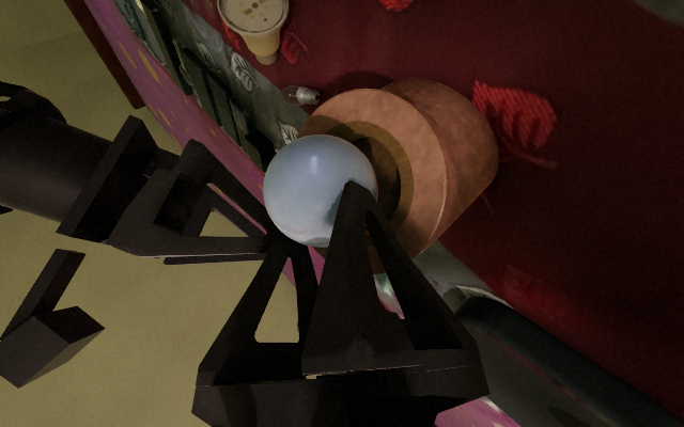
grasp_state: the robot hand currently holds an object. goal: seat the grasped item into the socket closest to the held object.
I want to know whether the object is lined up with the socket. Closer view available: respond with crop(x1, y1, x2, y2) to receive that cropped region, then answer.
crop(240, 70, 450, 280)
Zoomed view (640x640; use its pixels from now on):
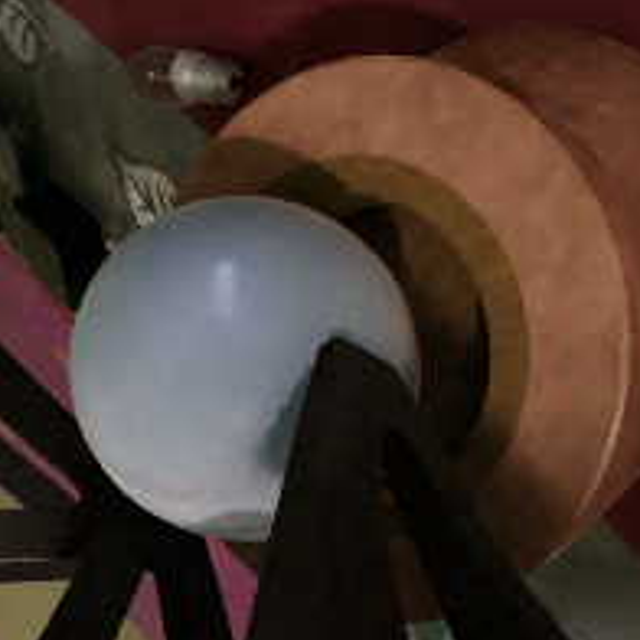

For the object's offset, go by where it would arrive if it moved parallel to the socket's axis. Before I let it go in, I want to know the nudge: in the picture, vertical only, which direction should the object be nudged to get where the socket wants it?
Up

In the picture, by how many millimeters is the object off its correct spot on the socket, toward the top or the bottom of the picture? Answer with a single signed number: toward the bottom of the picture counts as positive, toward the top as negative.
+1.0 mm

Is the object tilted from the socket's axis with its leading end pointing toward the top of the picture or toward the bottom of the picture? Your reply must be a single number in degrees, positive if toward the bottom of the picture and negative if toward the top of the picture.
-1

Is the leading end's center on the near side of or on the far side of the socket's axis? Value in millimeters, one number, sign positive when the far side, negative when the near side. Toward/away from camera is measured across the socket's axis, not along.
+5.5
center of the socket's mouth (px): [340, 353]
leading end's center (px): [287, 364]
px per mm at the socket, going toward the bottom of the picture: 5.2
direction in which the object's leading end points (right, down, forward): [0.58, -0.16, 0.80]
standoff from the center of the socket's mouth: 10.0 mm
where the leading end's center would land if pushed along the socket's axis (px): [317, 361]
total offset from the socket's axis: 5.6 mm
